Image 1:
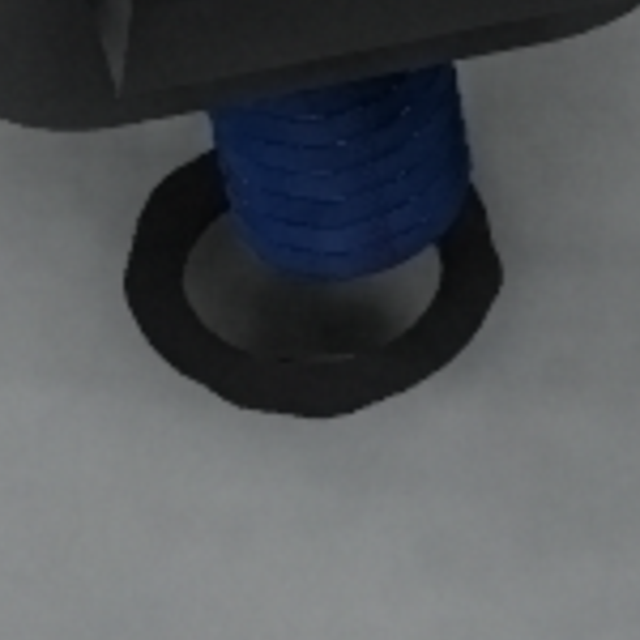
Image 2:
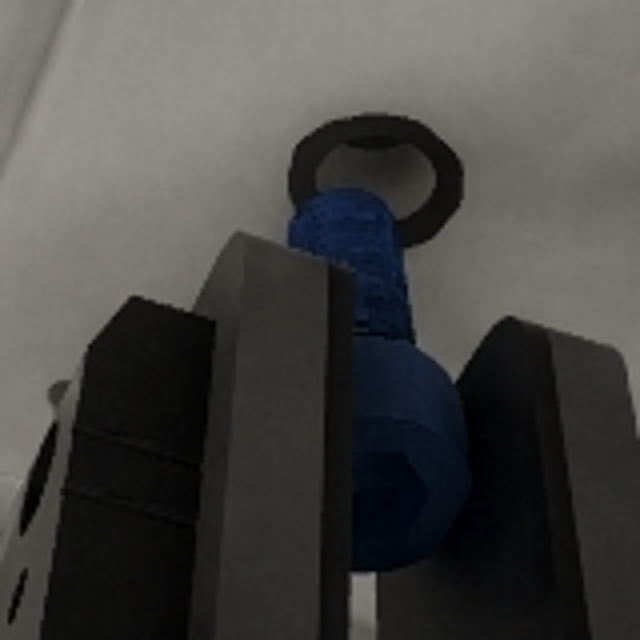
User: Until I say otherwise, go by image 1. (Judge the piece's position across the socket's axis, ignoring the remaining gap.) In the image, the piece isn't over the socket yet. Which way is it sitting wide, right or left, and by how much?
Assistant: Right, 1 mm

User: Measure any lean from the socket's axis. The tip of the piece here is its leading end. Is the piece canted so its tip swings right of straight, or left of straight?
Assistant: Right

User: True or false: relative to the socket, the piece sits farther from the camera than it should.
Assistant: False

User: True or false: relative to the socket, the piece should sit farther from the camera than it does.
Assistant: True

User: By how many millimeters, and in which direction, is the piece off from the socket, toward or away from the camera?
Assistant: 2 mm toward the camera
